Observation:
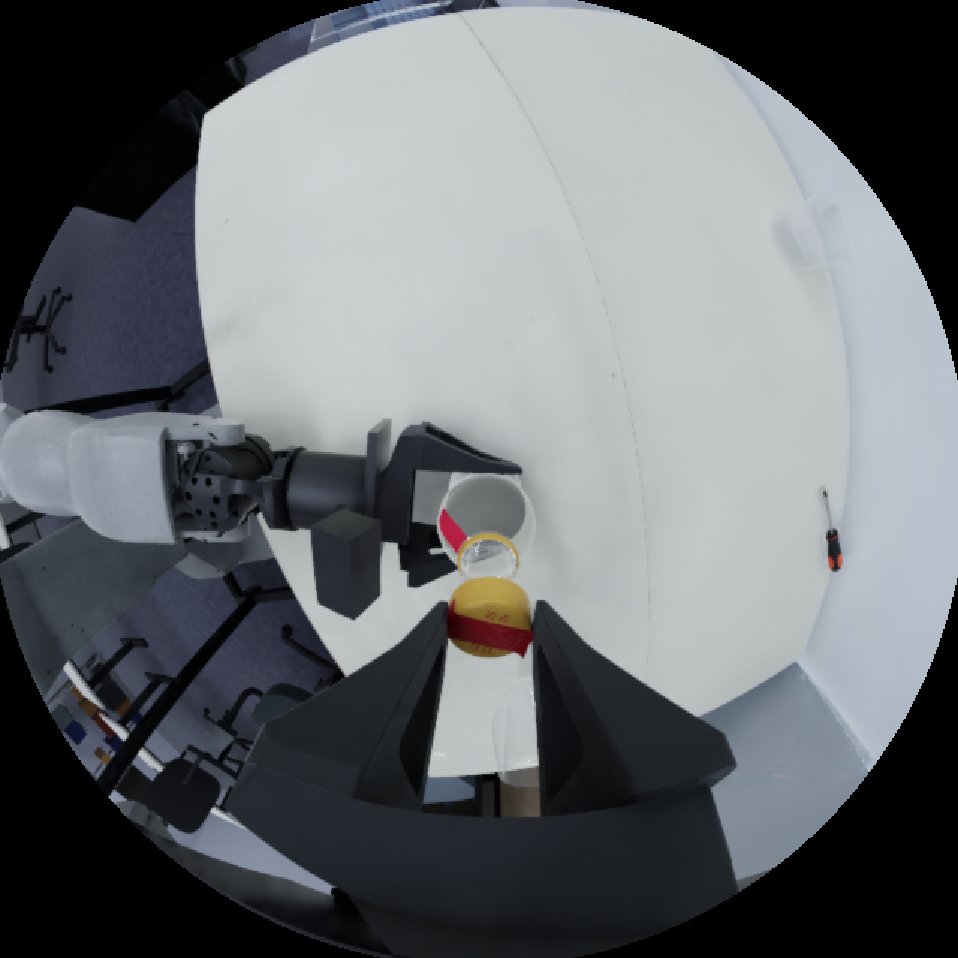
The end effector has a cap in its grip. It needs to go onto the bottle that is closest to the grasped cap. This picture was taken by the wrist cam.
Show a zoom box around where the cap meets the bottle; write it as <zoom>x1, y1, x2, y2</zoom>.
<zoom>390, 500, 590, 700</zoom>
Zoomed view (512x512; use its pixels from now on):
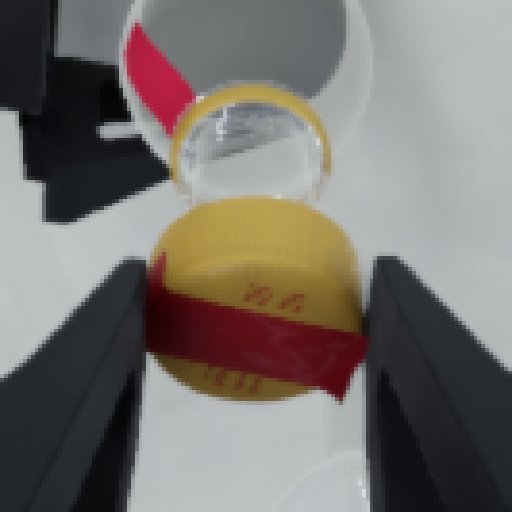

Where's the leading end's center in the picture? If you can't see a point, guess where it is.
(254, 275)

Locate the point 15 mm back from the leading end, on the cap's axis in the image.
(252, 353)

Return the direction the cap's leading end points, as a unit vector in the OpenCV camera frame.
[0.04, -0.37, 0.93]

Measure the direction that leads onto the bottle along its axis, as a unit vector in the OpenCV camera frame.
[0.01, -0.28, 0.96]

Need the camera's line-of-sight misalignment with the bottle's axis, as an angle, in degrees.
33°

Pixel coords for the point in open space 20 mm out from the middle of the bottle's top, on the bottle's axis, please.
(254, 265)

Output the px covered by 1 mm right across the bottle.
5.6

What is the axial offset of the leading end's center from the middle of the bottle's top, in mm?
33.3 mm

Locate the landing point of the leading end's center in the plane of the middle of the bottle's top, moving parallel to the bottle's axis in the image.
(251, 159)

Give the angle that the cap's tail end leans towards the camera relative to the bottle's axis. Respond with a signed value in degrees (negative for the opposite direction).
-5

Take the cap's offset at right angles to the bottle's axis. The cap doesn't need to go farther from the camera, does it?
Yes, it does.

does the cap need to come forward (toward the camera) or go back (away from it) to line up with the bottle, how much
back, 8.4 mm
